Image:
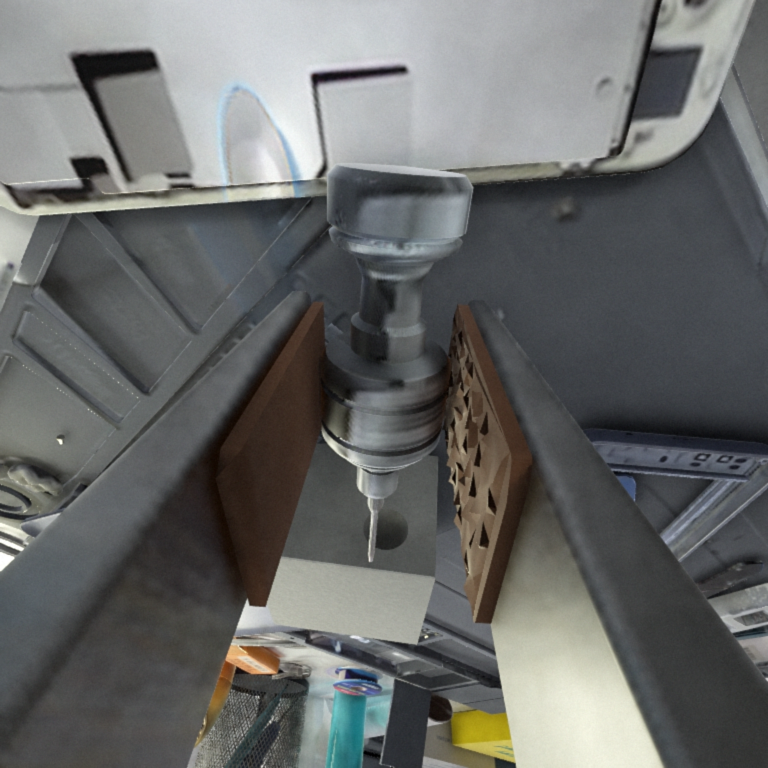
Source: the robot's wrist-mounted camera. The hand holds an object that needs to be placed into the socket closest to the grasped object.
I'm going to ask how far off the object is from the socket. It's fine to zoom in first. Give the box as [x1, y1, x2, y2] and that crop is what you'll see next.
[160, 370, 520, 730]
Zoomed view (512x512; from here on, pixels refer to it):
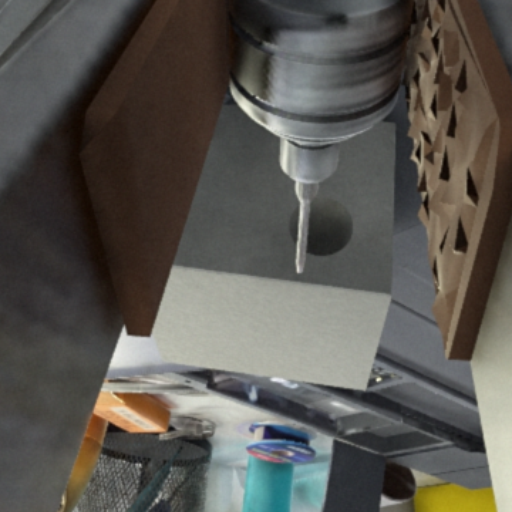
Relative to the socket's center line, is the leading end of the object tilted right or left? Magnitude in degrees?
Left, 1°
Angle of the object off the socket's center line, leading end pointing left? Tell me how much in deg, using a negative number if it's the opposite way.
1
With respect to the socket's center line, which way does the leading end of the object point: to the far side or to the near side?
Near side
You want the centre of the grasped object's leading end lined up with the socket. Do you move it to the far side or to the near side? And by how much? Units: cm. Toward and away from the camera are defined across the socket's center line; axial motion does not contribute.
Far side, 1.8 cm
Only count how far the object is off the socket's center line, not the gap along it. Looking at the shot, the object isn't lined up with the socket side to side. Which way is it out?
Left
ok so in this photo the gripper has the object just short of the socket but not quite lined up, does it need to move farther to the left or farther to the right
farther to the right
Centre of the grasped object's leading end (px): (299, 271)
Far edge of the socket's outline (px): (322, 196)
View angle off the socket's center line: 29°
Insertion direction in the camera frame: [-0.04, 0.74, 0.67]
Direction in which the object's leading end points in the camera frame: [-0.07, 0.86, 0.50]
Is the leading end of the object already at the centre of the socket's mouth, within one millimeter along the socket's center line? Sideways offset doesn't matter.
No
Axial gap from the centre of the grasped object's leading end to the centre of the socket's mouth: 1.5 cm
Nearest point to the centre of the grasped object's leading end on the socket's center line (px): (324, 188)
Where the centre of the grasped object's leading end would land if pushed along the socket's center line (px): (298, 306)
